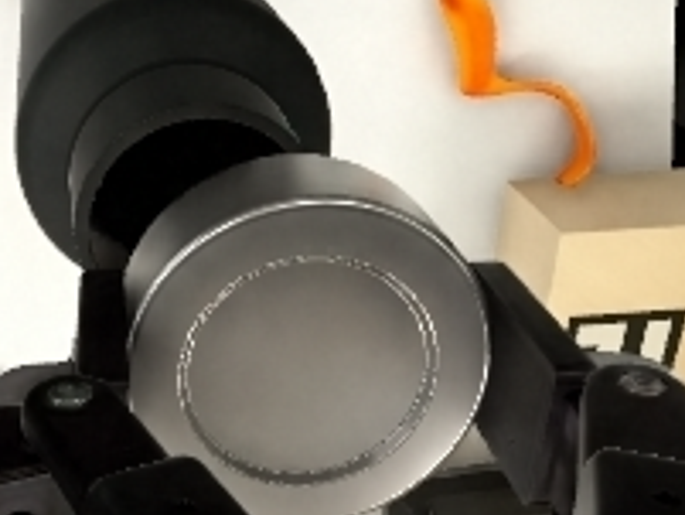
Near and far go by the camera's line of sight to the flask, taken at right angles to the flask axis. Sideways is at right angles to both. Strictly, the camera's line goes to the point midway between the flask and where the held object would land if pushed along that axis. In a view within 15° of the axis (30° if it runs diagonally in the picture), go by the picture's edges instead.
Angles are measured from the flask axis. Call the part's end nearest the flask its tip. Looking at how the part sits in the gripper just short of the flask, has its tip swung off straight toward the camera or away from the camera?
Its tip has swung 5° away from the camera.

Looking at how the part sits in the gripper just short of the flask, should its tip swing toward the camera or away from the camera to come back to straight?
Its tip should swing 5° toward the camera.

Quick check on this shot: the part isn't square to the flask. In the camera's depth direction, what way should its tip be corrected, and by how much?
Toward the camera, 5°

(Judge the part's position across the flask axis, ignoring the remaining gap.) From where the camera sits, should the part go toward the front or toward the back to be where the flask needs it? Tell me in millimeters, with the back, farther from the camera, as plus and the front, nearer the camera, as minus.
-7.2 mm

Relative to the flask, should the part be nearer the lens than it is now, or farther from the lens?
Nearer

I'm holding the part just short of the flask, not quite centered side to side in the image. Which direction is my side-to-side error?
Rightward.
